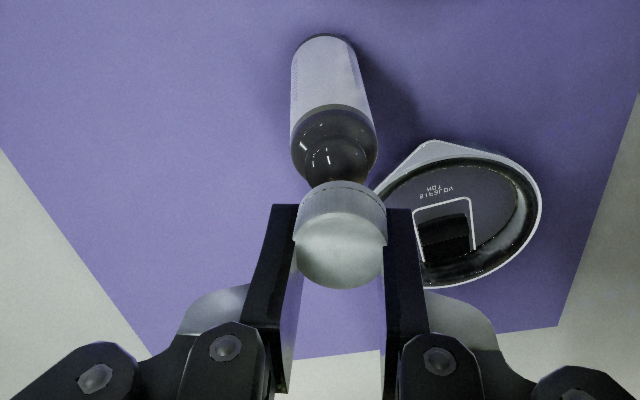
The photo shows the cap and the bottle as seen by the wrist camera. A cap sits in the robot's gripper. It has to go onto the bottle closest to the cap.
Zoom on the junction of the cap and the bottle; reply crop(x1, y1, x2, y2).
crop(240, 90, 460, 310)
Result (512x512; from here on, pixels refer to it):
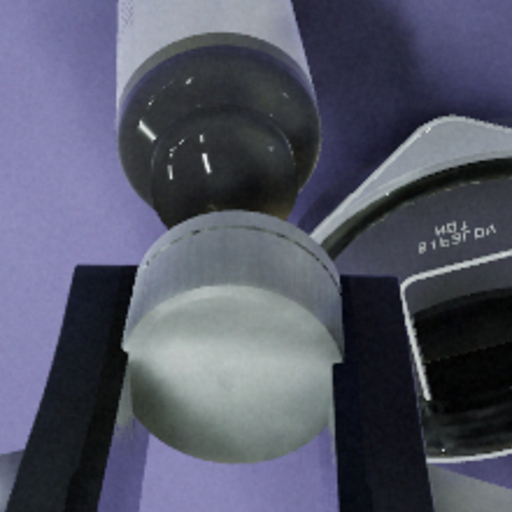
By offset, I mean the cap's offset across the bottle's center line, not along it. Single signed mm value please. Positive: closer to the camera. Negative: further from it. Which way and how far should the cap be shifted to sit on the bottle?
4.5
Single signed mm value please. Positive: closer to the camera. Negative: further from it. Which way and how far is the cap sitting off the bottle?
-4.5
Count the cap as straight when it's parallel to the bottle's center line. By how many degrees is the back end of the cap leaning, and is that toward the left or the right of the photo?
6.1°, toward the left.
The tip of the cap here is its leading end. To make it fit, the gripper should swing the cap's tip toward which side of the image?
Left
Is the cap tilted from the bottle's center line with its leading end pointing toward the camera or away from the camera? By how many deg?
Away, 9.9°
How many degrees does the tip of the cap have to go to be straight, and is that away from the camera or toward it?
9.9°, toward the camera
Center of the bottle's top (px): (225, 193)
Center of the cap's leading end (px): (237, 301)
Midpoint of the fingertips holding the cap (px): (237, 343)
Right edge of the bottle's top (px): (299, 183)
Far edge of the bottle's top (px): (232, 249)
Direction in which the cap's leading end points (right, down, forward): [0.08, -0.51, 0.86]
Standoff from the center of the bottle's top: 12.7 mm
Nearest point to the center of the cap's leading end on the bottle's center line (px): (234, 268)
